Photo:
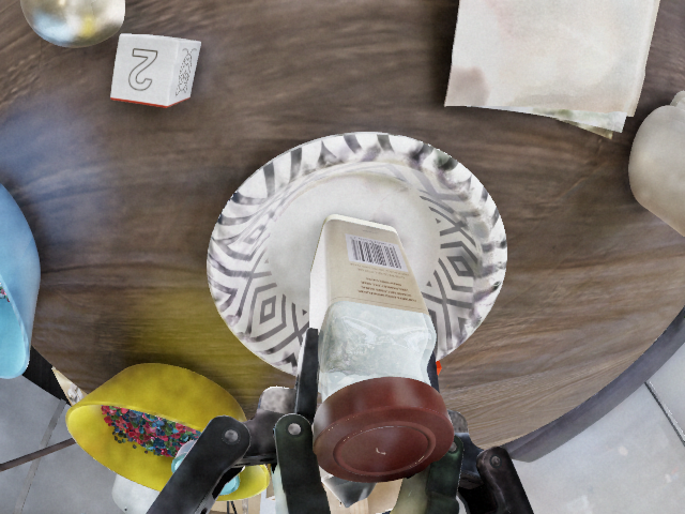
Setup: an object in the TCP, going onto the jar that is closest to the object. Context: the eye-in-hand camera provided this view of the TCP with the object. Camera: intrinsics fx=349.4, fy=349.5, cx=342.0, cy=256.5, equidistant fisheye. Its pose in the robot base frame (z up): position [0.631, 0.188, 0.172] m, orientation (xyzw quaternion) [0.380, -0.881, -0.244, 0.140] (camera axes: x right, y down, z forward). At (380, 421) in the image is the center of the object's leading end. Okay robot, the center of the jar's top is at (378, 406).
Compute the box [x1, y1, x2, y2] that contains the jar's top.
[321, 372, 433, 433]
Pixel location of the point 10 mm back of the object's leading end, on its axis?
(384, 445)
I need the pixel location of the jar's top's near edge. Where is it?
(373, 373)
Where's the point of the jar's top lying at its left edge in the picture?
(322, 414)
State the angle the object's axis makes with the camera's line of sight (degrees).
53
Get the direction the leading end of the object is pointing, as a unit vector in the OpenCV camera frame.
[-0.04, -0.43, 0.90]
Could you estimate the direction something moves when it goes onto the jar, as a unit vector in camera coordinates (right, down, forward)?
[-0.06, -0.54, 0.84]
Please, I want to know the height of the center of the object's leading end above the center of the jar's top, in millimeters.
6.1
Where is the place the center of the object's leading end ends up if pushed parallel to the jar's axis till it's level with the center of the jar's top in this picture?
(378, 406)
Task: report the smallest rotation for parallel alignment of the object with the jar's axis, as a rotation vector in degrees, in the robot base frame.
[-4, -6, 0]
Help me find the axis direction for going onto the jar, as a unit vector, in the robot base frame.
[0.00, 0.00, -1.00]
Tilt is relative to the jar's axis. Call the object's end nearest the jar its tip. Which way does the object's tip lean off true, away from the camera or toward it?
Away
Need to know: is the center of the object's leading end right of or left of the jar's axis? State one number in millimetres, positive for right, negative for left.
-0.1
